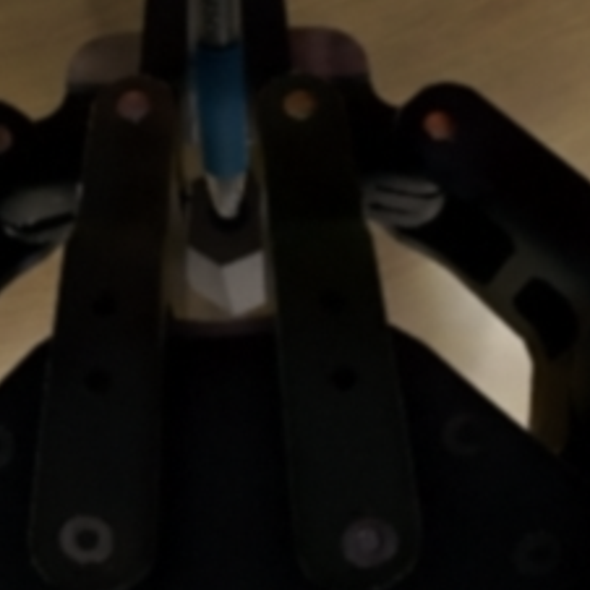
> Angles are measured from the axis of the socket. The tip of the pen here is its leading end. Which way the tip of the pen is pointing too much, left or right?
It points too much to the left.
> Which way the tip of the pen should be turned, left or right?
It should be turned to the right.
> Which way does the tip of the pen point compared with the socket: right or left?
Left
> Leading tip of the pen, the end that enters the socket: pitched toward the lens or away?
Toward the lens
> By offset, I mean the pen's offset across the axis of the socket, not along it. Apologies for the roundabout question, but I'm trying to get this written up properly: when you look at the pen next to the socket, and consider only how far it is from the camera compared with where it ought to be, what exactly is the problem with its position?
It's too close to the camera
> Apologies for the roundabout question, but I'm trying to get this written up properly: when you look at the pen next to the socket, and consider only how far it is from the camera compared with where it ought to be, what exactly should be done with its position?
Move it farther from the camera
